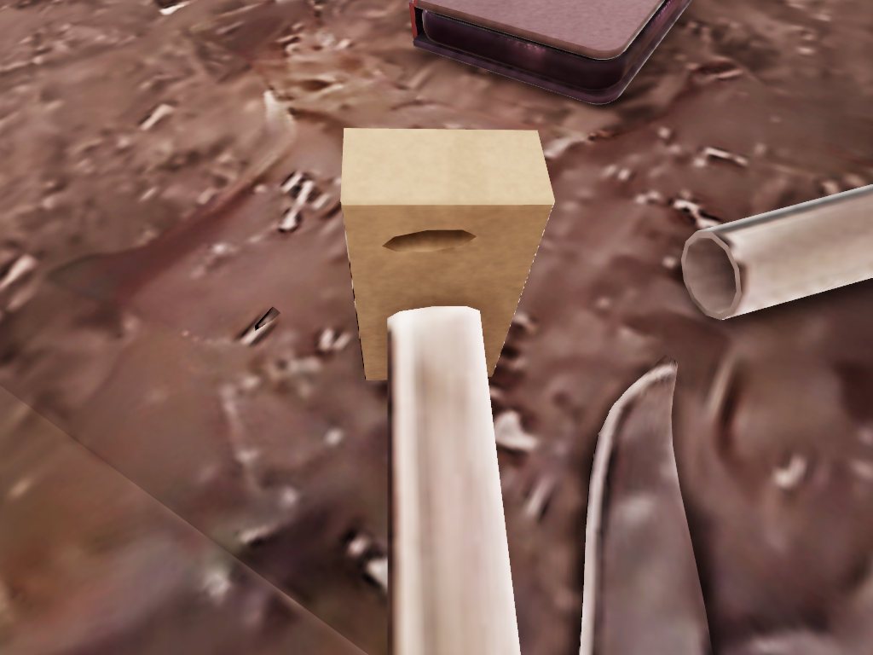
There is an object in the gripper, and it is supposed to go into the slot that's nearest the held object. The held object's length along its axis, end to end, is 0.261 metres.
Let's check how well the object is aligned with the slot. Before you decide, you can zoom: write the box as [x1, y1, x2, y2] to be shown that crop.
[230, 140, 690, 600]
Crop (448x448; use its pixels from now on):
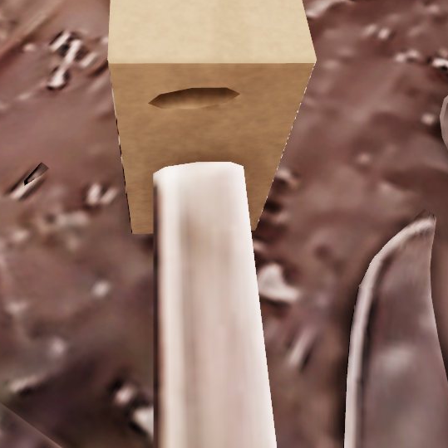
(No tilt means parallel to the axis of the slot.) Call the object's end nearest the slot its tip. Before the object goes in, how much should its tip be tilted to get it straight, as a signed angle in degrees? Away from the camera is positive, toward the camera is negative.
-2°
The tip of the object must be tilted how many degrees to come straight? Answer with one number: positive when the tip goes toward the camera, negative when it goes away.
+2°
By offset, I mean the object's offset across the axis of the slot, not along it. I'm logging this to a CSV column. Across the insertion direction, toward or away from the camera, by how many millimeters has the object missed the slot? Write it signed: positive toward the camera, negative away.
-3.3
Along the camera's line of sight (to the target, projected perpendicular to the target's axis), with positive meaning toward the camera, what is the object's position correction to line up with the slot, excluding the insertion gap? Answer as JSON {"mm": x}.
{"mm": 3.3}
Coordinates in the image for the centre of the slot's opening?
(193, 98)
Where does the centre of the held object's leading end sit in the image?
(198, 169)
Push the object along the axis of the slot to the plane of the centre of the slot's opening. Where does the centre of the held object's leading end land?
(194, 111)
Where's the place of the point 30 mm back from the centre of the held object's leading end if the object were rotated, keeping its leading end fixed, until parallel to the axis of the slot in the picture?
(212, 373)
